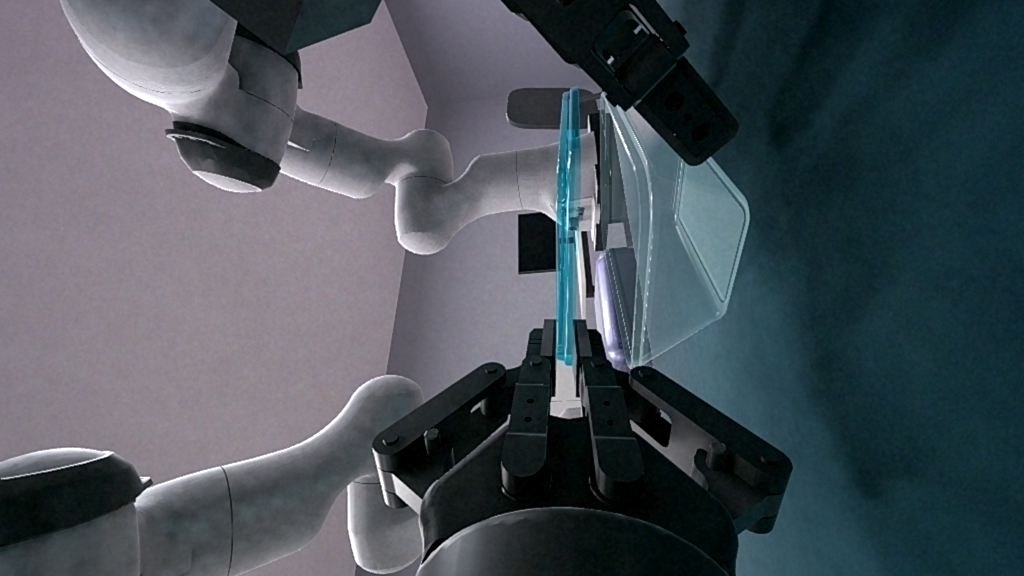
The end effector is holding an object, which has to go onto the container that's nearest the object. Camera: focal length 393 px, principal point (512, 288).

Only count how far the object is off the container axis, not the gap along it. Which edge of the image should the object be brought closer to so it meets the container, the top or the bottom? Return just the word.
bottom
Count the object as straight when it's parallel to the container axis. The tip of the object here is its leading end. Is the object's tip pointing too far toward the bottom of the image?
Yes
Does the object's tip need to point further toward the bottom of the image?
No
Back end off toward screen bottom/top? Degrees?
Toward screen top, 6°
